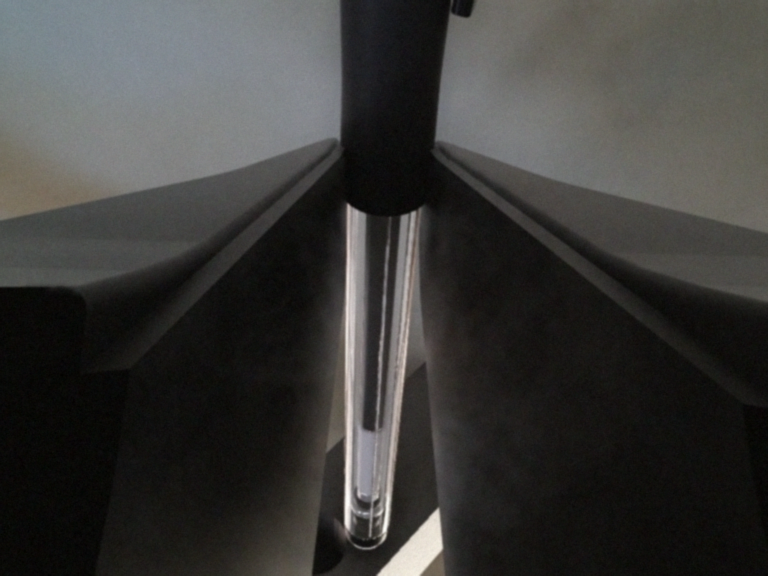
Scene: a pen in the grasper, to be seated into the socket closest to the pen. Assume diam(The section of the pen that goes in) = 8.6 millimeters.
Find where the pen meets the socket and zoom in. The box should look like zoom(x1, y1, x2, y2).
zoom(270, 286, 560, 576)
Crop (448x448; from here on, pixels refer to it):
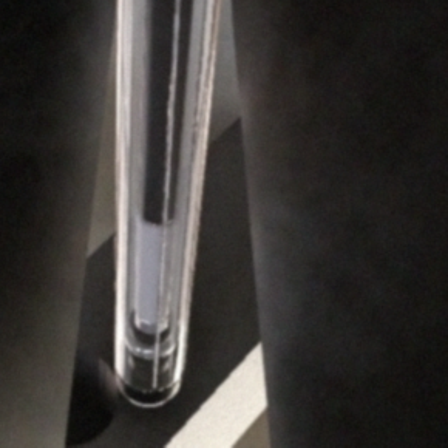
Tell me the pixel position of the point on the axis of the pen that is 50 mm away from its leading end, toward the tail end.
[162, 122]
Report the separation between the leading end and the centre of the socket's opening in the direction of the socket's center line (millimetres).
1.8 mm
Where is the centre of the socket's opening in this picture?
[68, 396]
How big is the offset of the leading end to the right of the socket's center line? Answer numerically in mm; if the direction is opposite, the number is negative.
10.0
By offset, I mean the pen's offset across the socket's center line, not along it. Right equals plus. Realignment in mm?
-10.0 mm
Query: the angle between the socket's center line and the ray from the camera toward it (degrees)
22 deg
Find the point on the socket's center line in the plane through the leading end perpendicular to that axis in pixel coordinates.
[68, 390]
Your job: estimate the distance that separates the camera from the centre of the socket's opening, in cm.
15.0 cm
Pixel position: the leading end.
[148, 379]
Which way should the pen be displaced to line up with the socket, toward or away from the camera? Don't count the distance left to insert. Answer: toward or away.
toward
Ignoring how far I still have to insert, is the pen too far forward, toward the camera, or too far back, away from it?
It's too far back.
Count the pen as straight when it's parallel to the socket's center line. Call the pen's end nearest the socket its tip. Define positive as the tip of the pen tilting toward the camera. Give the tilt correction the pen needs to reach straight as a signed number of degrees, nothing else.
-5
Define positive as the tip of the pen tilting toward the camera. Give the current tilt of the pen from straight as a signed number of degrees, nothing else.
5
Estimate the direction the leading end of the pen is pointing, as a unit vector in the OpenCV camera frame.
[-0.04, 0.72, 0.69]
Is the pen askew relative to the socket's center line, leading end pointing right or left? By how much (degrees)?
right, 1 deg
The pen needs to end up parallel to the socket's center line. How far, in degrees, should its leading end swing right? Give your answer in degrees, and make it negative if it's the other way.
-1
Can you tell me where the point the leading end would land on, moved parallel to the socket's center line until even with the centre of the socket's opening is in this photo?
[148, 385]
